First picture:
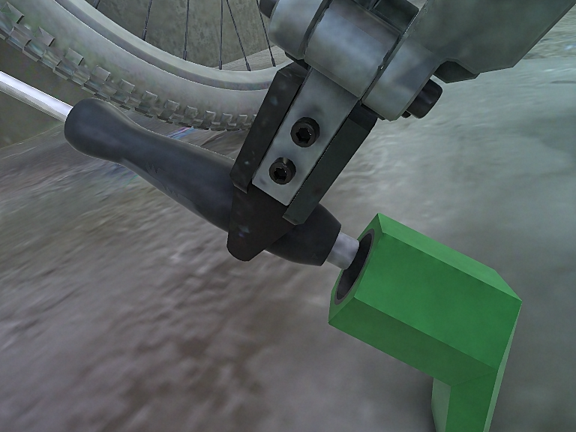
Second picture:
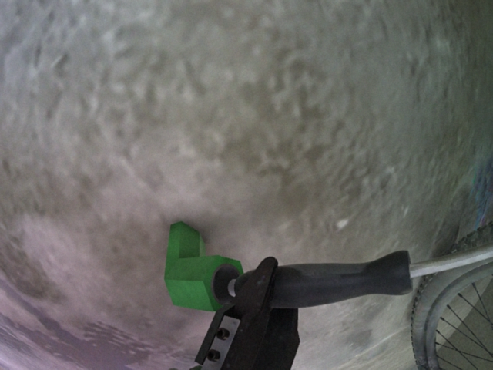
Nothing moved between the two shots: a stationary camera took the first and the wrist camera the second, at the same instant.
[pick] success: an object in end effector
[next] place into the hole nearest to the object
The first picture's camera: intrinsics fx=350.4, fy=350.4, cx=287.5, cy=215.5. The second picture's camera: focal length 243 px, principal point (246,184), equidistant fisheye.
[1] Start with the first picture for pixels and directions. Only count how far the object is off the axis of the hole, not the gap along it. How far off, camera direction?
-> 3.0 mm too far from the camera.
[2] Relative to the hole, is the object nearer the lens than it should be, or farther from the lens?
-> Farther
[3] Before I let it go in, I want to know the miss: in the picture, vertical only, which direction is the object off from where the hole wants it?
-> Up
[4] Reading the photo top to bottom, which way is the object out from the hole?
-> Toward the top
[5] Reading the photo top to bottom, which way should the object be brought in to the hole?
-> Toward the bottom
